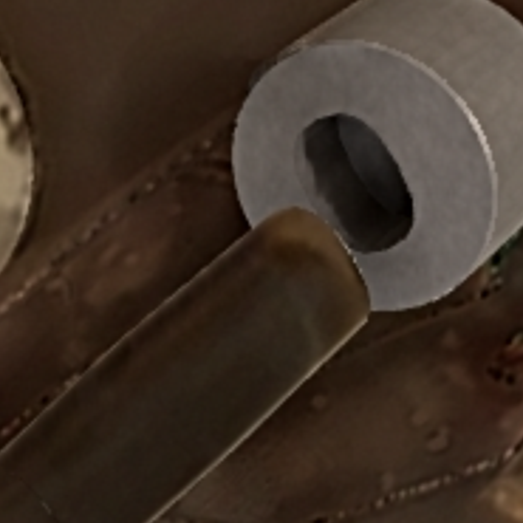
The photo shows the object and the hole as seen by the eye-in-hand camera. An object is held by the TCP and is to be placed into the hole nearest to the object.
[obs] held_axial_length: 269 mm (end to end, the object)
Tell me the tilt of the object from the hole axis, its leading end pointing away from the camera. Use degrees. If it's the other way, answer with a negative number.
-5
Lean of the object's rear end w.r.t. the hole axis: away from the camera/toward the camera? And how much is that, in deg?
Away, 5°
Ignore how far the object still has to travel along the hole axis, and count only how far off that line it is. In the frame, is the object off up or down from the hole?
down
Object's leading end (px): (327, 259)
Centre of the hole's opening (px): (352, 185)
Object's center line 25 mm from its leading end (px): (218, 354)
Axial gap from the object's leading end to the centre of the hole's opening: 11.5 mm
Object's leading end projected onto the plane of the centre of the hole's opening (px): (371, 221)
